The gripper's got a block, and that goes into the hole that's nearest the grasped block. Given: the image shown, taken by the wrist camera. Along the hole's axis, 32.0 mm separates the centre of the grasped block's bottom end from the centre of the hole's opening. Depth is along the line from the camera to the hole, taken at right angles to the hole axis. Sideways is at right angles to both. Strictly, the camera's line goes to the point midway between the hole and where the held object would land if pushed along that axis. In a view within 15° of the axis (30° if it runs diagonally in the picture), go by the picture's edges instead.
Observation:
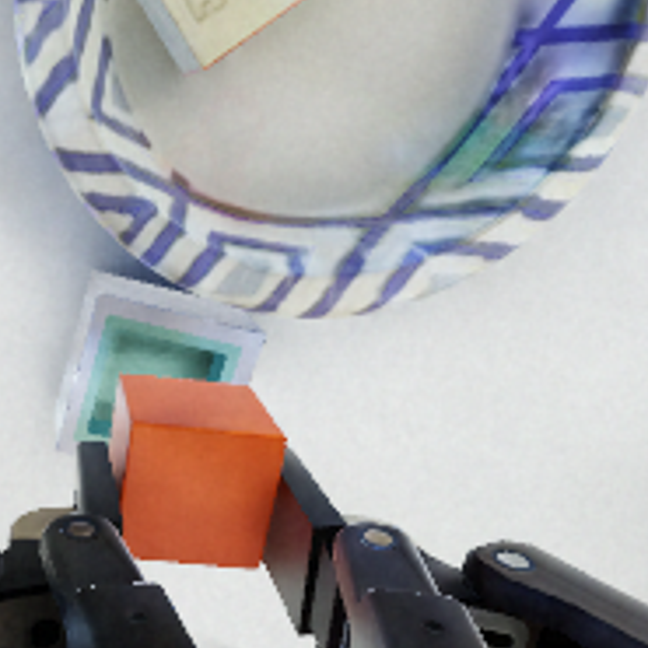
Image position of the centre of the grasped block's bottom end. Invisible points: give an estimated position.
(175, 438)
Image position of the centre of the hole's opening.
(156, 394)
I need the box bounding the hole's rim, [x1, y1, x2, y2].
[86, 327, 228, 457]
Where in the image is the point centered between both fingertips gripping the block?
(180, 483)
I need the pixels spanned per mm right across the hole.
3.8
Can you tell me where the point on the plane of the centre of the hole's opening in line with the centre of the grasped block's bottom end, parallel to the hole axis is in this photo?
(158, 393)
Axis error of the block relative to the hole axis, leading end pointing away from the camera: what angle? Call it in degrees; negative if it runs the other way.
0
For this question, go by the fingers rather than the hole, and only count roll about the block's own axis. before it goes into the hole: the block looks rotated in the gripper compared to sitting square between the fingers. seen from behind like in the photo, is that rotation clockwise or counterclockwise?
clockwise
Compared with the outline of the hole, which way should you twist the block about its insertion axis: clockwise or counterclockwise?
Twist it clockwise.
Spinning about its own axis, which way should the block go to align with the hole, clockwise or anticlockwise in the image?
It should go clockwise.
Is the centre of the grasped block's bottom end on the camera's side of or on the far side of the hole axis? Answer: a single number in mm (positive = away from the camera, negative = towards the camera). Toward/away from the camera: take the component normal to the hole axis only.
0
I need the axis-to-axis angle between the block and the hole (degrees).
0 degrees
